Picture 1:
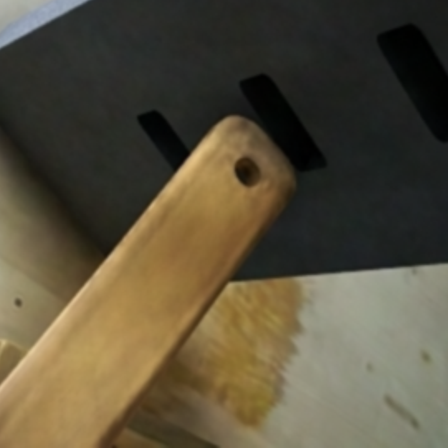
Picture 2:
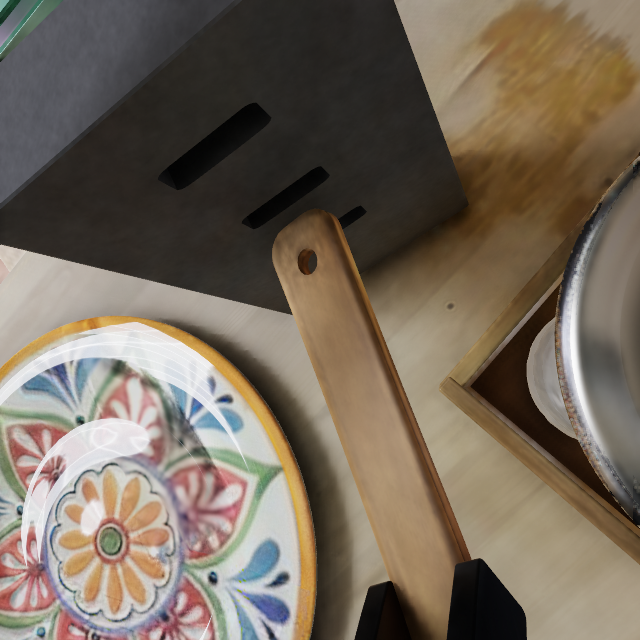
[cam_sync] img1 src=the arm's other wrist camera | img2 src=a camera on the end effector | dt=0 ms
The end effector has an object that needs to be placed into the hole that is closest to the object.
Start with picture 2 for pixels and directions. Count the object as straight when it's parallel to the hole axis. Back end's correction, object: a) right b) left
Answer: a

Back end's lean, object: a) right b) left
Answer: b

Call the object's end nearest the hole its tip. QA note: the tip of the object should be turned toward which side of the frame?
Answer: Left

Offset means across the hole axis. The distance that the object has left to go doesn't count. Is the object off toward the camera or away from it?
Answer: away

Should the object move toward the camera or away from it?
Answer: toward

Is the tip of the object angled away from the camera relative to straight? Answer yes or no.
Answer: yes

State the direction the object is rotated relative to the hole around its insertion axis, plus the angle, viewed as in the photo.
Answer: counterclockwise, 15°
